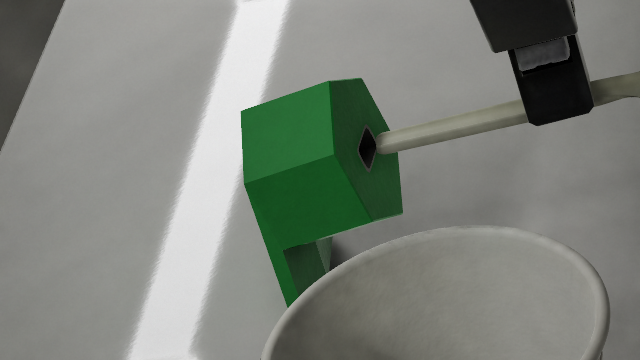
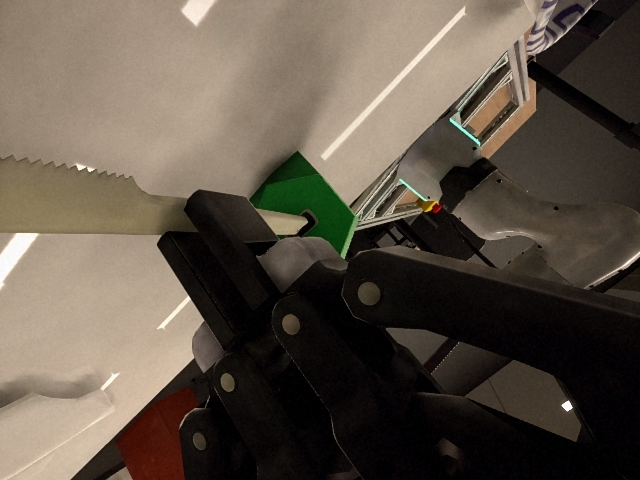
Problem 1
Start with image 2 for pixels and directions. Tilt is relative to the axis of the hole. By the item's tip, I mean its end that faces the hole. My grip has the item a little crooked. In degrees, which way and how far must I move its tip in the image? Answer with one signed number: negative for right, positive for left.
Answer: 15°
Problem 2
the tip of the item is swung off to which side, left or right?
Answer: right
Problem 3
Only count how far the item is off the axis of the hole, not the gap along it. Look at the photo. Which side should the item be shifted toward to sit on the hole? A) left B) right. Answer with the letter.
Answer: A
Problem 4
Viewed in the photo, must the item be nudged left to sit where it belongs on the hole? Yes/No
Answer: Yes
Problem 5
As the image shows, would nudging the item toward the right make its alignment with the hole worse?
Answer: Yes
